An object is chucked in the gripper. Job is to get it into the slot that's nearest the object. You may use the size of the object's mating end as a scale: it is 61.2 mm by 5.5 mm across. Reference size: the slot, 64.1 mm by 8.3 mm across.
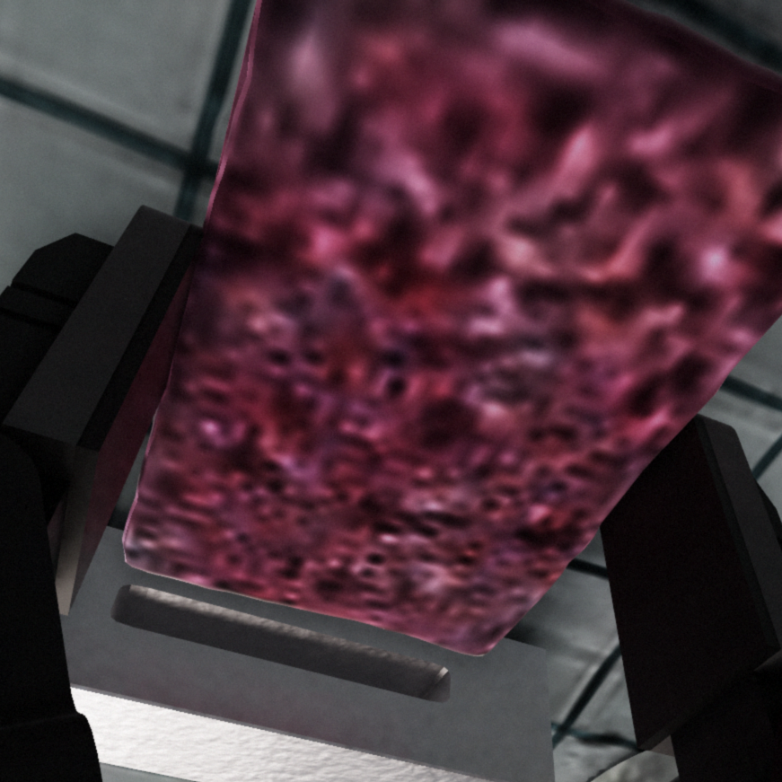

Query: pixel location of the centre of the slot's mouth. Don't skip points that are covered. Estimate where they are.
(292, 645)
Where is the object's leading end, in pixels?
(316, 607)
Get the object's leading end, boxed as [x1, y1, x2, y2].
[123, 549, 483, 659]
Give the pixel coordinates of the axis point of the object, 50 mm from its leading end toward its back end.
(443, 379)
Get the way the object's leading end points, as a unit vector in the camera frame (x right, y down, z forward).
[-0.41, 0.66, 0.62]
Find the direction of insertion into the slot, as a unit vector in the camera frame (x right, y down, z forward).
[-0.42, 0.64, 0.65]
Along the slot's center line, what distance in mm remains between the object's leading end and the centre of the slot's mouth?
23 mm
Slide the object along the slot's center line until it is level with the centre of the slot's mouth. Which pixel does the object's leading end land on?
(276, 673)
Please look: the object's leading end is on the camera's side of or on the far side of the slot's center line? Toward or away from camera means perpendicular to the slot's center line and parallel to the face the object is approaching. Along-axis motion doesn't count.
Camera's side
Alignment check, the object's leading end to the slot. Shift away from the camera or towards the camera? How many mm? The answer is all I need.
Away, 7 mm
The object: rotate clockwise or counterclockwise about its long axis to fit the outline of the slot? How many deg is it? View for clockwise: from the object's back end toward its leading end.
0°
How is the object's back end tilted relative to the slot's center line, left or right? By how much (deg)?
Left, 1°
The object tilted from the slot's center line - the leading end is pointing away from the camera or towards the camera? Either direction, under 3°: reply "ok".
ok
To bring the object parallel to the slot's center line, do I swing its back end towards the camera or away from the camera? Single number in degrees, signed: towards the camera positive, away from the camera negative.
2
